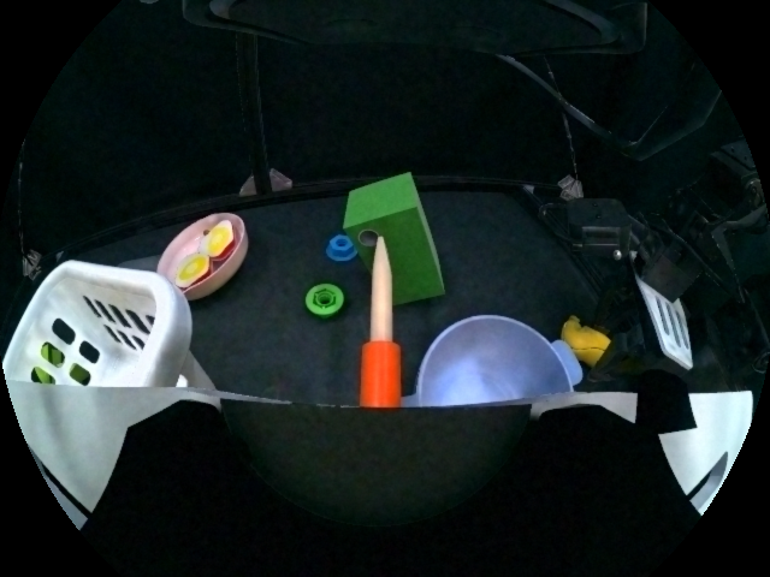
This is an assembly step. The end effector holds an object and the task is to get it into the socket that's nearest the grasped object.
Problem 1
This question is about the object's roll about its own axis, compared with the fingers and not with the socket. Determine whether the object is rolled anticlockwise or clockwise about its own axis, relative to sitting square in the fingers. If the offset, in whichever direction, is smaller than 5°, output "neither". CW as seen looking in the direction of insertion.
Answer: anticlockwise
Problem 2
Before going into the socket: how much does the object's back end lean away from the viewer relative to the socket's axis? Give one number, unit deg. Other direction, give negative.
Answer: +5
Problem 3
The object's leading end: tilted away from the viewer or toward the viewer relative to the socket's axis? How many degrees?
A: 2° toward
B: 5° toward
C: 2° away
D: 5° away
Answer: B
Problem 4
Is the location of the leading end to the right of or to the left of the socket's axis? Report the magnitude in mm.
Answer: 9.6 mm right
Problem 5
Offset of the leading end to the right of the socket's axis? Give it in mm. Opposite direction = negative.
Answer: +9.6
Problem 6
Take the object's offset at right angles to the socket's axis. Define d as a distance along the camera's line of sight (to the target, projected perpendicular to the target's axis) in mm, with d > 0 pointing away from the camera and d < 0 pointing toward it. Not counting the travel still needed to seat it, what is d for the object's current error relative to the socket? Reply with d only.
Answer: -1.9
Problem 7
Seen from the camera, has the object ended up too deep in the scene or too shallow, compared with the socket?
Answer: Too shallow
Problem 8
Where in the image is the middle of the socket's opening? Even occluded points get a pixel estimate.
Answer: [369, 238]
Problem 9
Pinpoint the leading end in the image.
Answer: [382, 242]
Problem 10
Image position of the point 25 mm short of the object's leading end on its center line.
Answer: [382, 271]
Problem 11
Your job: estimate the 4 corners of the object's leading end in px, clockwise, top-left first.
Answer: [377, 236], [382, 235], [387, 248], [382, 249]
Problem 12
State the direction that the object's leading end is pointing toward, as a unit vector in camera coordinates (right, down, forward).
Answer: [0.01, -0.83, 0.55]
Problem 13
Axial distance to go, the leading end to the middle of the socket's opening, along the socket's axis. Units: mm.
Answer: 6.8 mm
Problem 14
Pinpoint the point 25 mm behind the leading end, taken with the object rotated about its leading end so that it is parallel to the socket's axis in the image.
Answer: [382, 268]
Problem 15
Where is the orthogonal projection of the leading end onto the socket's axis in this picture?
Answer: [368, 244]
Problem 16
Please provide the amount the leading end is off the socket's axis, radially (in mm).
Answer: 9.8
